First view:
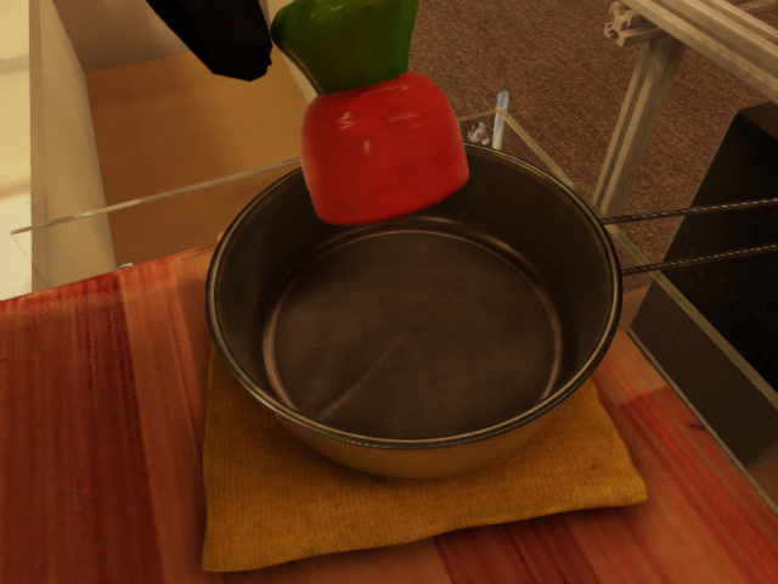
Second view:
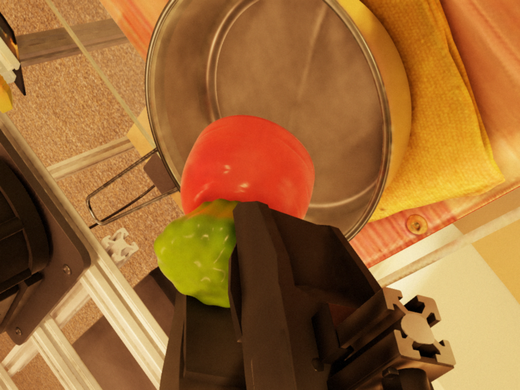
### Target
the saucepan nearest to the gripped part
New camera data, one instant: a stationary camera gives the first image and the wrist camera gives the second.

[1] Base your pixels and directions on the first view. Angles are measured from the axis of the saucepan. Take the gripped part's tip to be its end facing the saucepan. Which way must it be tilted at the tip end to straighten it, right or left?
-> left
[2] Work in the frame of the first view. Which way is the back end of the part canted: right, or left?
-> It's canted left.
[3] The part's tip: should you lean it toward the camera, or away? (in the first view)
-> away
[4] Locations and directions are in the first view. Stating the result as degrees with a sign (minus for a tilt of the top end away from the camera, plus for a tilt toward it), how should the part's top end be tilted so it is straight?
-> +23.2°
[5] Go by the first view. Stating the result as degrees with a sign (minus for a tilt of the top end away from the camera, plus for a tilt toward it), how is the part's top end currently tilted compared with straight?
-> -23.2°
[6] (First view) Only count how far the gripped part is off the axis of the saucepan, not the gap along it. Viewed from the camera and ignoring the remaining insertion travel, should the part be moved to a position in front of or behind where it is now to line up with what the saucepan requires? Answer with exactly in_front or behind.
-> in_front
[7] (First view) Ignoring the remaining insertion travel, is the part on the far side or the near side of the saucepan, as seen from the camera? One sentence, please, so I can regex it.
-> It is on the far side.
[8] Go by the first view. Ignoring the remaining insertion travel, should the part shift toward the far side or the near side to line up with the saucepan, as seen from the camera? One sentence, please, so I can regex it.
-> It should shift toward the near side.
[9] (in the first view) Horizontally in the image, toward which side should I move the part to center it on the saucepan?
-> The right.
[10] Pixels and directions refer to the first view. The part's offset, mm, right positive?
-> -4.9 mm
